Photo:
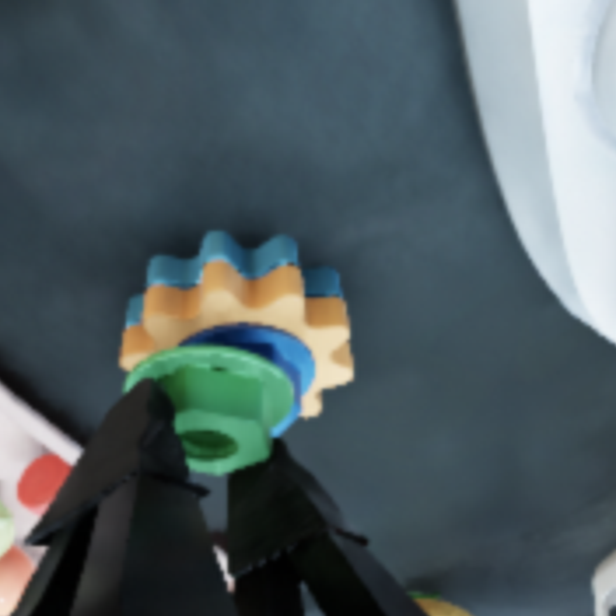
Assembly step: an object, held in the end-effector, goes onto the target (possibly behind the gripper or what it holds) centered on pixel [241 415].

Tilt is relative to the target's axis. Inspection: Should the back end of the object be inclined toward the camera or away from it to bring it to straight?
The back end should be inclined 4° toward the camera.
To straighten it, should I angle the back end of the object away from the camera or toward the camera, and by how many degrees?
Toward the camera, 4 degrees
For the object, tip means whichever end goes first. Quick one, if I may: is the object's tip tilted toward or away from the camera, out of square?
Toward
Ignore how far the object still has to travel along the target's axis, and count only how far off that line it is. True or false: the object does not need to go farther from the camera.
False
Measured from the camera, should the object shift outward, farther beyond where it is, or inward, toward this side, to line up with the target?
Outward
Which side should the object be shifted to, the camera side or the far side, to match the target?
The far side, 10.8 mm.
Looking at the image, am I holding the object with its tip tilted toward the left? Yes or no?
No
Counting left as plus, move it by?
-6.8 mm
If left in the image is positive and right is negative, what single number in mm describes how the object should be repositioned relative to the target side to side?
-6.8 mm
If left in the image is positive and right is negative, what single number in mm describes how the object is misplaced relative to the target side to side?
+6.8 mm
